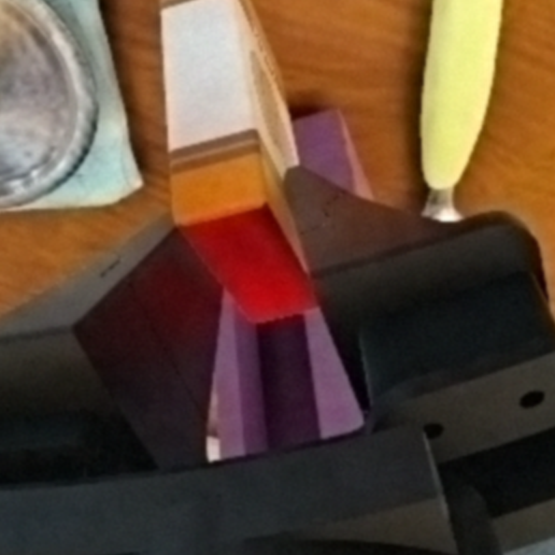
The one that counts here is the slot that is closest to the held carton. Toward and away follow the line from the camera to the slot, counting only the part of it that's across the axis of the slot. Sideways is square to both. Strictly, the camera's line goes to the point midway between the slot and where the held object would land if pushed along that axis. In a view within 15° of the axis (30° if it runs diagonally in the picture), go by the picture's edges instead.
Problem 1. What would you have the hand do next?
Swing the held carton's tail end 4.3 degrees to the far side, pivoting on its leading end. Move the held carton 20.1 mm left and 20.6 mm to the near side. Then guide it straight in.
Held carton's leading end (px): (268, 187)
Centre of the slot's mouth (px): (271, 345)
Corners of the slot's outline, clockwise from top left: (227, 240), (291, 224), (325, 469), (247, 483)
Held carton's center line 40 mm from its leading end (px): (216, 89)
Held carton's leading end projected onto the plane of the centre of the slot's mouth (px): (303, 252)
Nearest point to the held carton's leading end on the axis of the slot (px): (229, 288)
